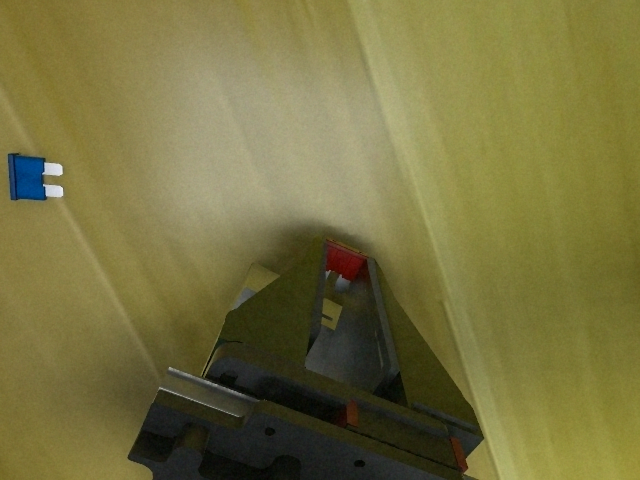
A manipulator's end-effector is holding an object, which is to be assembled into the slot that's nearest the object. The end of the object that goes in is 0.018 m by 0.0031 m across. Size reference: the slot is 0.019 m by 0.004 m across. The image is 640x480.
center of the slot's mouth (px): (314,310)
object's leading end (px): (327,288)
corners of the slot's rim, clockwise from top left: (294,299), (333,318), (334,322), (294,303)
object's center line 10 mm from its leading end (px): (337,267)
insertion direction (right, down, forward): [-0.49, 0.85, 0.21]
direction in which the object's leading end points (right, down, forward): [-0.41, 0.89, 0.22]
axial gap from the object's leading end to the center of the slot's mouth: 12.2 mm
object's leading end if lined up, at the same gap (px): (328,287)
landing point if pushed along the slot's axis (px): (313,312)
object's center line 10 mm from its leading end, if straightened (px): (339,268)
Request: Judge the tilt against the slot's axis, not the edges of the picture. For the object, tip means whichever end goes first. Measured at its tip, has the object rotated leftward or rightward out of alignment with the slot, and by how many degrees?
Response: Rightward, 5°
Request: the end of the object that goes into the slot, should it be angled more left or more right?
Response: left
